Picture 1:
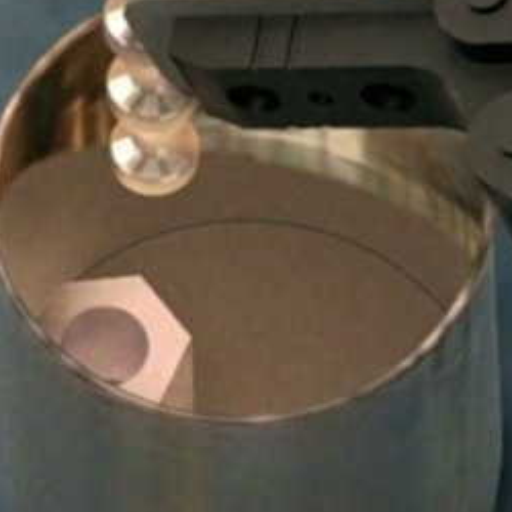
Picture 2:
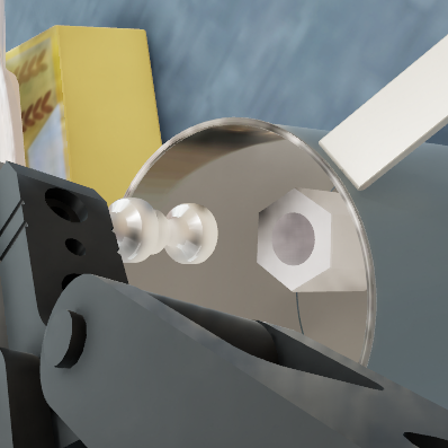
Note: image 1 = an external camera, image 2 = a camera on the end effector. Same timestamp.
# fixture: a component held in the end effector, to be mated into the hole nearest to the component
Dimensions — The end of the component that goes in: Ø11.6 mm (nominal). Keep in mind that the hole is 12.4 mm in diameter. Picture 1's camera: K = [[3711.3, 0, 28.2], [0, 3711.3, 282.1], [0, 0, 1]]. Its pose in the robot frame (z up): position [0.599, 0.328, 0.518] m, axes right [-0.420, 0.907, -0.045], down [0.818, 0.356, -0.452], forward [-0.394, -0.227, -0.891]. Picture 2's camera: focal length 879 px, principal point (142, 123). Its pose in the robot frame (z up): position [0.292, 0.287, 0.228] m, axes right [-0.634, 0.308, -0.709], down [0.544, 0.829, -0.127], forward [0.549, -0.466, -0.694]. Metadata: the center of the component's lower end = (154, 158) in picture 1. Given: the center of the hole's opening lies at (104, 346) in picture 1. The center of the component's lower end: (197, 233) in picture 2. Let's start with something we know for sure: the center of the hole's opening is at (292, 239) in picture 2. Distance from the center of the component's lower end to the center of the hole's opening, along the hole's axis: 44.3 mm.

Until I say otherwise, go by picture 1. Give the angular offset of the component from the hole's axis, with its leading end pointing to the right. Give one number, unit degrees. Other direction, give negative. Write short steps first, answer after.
Leading end at (154, 158)
20 mm back along its center line: (152, 81)
If it were straight, that would be at (152, 81)
The difference has a component of 0.9 px to the right
At about 8.07 px/mm, that's 0.9 / 8.07 = 0.1 mm
Its tail end leans asin(0.1 / 20) = 0° that way
Answer: 0
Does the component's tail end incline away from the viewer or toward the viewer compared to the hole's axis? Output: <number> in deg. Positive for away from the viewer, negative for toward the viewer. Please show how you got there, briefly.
If it were straight, the component would be seen about 29° from end-on
It's seen about 29° from end-on
Its tail end leans 29 - 29 = 0°
Answer: 0
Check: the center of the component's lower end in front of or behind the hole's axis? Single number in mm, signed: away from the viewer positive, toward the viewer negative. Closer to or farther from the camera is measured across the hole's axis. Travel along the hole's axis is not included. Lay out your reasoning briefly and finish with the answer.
Picture 1: leading end at (154, 158), hole at (104, 346)
Picture 2: leading end at (197, 233), hole at (292, 239)
Let g be the gap along the axis, d the offset away from picture 1's camera, and s the offset to the right in picture 1
s ≈ 7.8 mm
In picture 1 it looks 23.7 mm out along the axis: 0.44 g + 0.9 d - 0.02 s = 23.7
In picture 2 it looks 18.3 mm out along the axis: 0.58 g - 0.44 d - 0.68 s = 18.3
Solving: g = 44.4 mm, d = 4.8 mm
Answer: 4.8
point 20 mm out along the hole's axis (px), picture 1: (100, 281)
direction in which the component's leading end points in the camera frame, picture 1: [0.04, 0.45, 0.89]
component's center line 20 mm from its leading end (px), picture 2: (122, 230)
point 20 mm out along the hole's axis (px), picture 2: (239, 235)
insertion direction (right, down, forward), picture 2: [0.71, 0.13, 0.69]
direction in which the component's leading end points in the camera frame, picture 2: [0.71, 0.12, 0.70]
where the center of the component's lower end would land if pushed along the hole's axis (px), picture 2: (326, 241)
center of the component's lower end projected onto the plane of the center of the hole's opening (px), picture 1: (159, 312)
